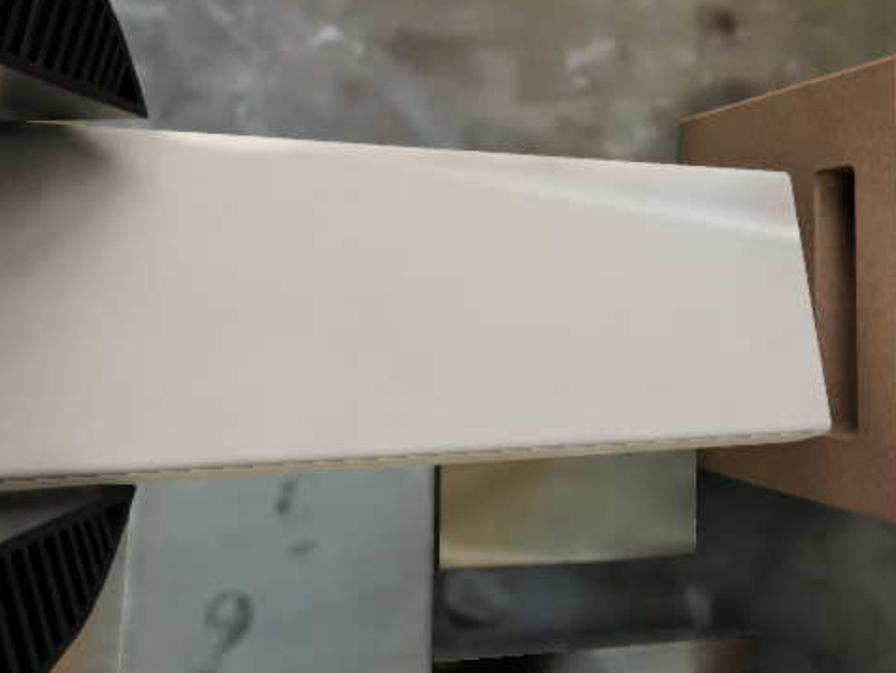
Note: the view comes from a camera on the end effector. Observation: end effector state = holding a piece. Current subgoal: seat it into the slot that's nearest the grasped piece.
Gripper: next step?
Swing the piece's rear end 11 degrees further from the camera, pivoting on its leading end. Turn it 14 degrees clockwise, as seen from its rear end. Move the piece 1.7 mm further from the camera. Then push it straight in.

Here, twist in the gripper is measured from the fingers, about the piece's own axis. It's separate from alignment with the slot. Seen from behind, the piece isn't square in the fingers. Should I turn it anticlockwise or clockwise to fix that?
clockwise

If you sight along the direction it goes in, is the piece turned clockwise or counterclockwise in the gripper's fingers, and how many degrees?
Counterclockwise, 15 degrees
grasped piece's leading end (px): (789,305)
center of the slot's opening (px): (835,302)
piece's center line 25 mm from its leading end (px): (674,305)
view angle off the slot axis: 60 degrees
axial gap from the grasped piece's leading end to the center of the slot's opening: 10.5 mm
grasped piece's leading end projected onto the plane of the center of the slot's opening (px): (840,305)
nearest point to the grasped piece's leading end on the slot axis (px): (784,302)
